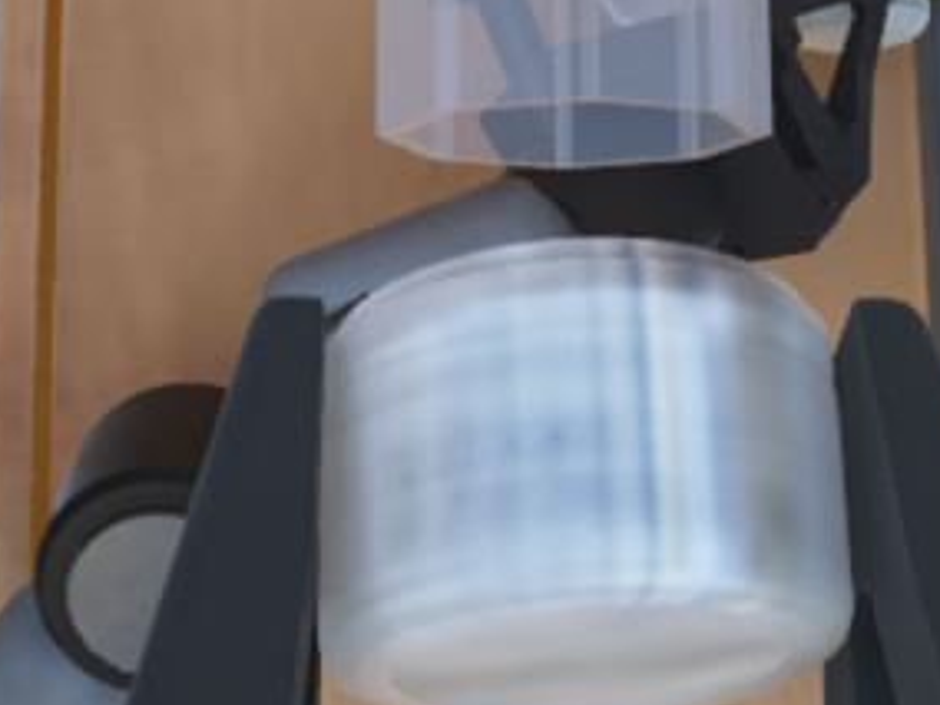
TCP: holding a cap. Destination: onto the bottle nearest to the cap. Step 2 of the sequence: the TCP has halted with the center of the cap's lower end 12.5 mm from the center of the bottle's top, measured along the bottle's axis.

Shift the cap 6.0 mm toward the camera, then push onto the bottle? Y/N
No. That move goes the wrong way. Swing the cap's tail end 2 degrees left and 17 degrees away from the camera, pivoting on its leading end. Shift the cap 6.0 mm away from the camera. Then guide it straight on.
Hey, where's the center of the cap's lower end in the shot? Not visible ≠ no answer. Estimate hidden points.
(572, 330)
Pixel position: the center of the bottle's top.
(575, 135)
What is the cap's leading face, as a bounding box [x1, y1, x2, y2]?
[334, 229, 806, 417]
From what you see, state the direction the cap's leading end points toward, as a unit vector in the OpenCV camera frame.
[-0.08, -0.86, 0.51]
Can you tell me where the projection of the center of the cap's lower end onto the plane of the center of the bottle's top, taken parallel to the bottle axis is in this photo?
(569, 117)
